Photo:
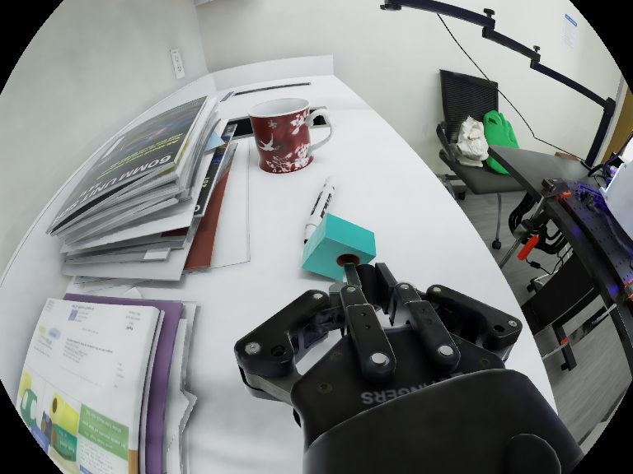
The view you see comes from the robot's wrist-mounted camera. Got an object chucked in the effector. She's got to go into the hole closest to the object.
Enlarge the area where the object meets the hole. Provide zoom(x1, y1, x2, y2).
zoom(310, 230, 410, 330)
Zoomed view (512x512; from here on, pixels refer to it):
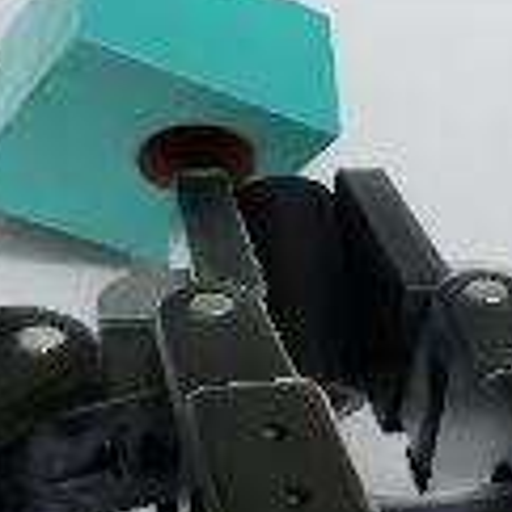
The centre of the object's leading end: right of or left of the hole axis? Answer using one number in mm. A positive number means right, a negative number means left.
12.0
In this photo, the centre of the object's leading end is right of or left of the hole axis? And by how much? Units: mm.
right, 12.0 mm
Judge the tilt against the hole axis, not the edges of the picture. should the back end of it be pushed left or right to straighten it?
left
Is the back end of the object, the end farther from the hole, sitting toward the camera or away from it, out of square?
Away from it
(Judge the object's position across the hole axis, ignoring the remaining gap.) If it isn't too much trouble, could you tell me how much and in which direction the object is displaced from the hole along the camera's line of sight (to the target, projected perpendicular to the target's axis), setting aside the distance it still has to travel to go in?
4.8 mm toward the camera
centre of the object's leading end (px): x=277, y=203
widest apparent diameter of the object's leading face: 113 px
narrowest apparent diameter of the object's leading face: 55 px
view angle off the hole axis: 53°
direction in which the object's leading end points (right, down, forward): [-0.01, -0.78, 0.62]
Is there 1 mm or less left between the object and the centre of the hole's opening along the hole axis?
no
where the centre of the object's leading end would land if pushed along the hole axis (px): x=274, y=140
